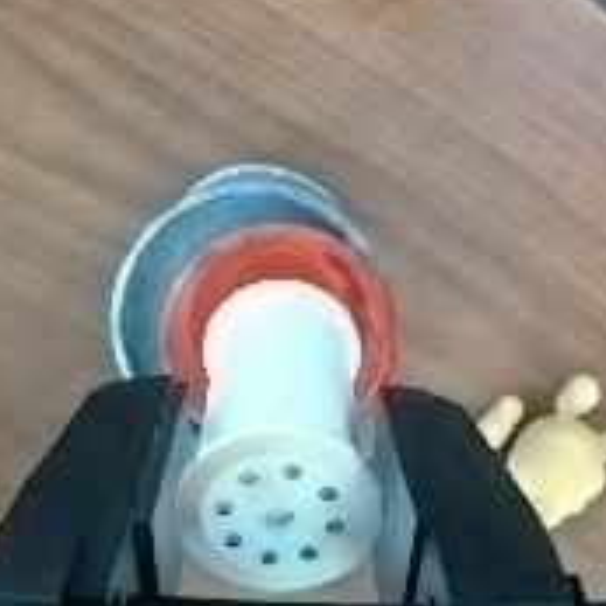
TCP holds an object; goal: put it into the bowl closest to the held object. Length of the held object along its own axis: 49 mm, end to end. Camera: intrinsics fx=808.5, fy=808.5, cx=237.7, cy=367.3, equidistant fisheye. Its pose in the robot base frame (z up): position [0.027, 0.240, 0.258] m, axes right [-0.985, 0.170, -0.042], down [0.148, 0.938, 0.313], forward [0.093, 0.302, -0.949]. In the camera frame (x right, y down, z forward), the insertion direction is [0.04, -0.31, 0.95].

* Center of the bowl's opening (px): [279, 344]
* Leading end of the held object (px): [281, 351]
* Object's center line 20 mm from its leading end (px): [281, 406]
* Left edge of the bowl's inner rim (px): [171, 348]
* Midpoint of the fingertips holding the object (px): [282, 446]
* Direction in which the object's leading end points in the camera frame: [0.05, -0.48, 0.87]
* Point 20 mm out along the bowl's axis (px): [280, 378]
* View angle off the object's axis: 28 degrees
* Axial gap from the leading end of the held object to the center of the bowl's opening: 5.4 mm
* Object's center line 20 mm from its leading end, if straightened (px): [283, 386]
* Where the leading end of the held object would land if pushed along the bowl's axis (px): [281, 342]
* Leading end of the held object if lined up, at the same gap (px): [280, 353]

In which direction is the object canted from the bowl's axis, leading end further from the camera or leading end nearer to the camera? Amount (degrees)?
Nearer, 11 degrees

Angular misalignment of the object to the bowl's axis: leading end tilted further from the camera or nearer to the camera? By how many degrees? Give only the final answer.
Nearer, 11 degrees

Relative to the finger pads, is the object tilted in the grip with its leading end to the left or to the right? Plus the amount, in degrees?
Left, 1 degree

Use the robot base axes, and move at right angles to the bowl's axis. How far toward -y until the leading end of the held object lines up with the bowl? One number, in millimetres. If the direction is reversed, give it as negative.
-0.3

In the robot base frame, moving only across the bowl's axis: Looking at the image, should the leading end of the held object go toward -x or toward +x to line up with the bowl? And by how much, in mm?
+x, 0.4 mm

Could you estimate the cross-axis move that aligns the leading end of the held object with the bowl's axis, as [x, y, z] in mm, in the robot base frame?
[0.4, 0.3, 0.0]

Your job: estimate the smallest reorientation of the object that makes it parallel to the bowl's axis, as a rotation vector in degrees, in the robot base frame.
[10, -3, 0]

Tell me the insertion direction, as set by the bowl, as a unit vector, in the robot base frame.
[0.00, 0.00, -1.00]
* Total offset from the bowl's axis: 0.5 mm
